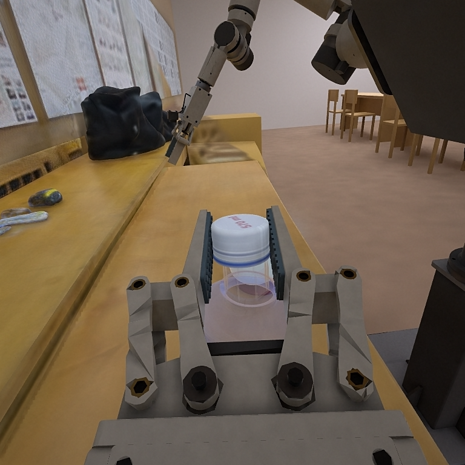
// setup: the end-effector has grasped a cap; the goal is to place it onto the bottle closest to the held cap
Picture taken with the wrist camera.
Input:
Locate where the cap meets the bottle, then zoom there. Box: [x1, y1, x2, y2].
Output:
[180, 190, 280, 290]
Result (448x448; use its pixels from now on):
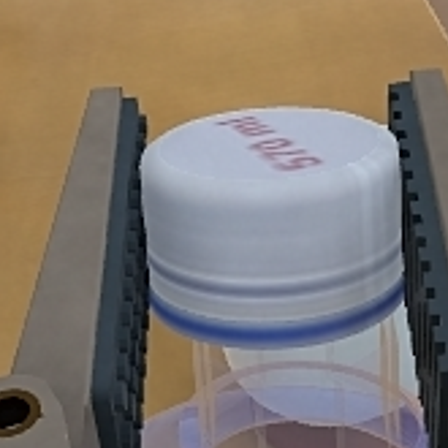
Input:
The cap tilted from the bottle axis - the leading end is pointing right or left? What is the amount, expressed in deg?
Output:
0 degrees
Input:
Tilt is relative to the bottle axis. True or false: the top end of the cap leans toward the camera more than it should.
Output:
False
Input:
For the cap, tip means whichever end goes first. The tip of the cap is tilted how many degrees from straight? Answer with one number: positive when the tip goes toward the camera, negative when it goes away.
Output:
+7°
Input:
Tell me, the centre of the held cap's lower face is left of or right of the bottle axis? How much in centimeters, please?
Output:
left, 0.17 cm
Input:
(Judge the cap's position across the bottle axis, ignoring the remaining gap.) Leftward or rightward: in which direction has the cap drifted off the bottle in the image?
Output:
Leftward
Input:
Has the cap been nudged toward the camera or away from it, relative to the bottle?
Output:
Away from it
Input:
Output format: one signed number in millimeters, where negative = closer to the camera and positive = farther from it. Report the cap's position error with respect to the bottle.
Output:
2.9
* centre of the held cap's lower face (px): (277, 291)
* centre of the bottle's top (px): (292, 326)
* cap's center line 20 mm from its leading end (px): (268, 148)
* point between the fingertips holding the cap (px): (269, 147)
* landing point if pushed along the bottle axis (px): (279, 315)
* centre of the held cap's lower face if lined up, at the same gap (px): (291, 302)
